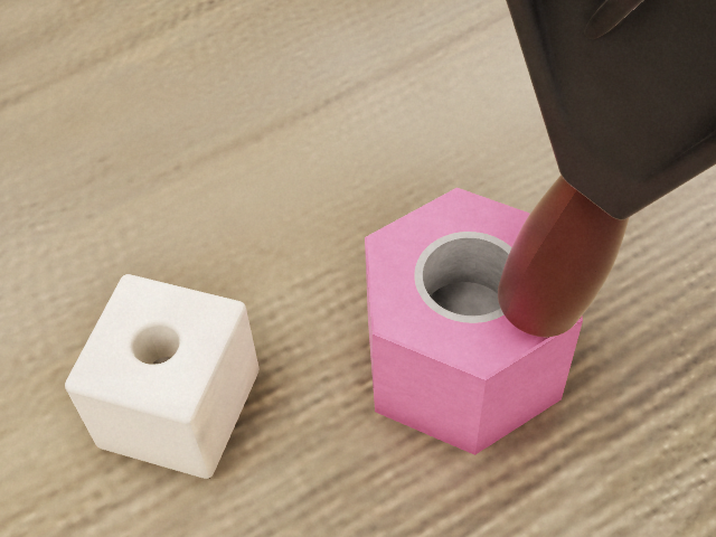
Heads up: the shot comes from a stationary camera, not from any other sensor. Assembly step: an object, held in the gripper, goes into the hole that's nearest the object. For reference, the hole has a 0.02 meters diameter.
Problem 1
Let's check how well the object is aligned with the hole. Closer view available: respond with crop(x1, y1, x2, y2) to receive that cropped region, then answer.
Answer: crop(326, 110, 716, 500)
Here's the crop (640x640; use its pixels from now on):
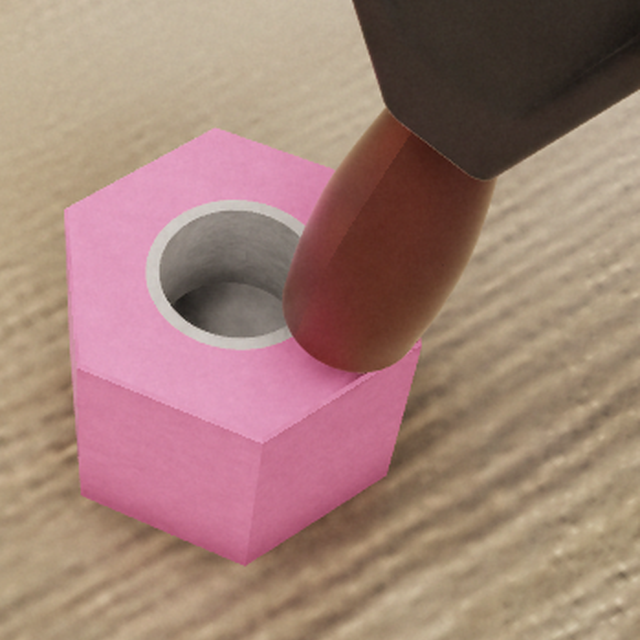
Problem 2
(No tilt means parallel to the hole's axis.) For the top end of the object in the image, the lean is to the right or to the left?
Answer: right
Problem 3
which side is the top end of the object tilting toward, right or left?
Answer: right
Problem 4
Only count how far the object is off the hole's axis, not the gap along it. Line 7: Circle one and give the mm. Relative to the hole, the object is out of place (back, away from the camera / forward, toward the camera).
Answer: Forward, toward the camera, 4.8 mm
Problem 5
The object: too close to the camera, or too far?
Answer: Too close
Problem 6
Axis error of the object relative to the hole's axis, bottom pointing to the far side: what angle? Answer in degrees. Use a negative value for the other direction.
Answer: 3
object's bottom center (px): (348, 313)
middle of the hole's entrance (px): (237, 272)
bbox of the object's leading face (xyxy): [279, 253, 417, 376]
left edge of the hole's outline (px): (159, 260)
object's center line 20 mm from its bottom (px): (395, 228)
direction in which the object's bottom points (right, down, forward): [-0.11, 0.51, 0.85]
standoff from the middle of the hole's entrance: 1.5 mm
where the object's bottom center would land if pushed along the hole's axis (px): (347, 320)
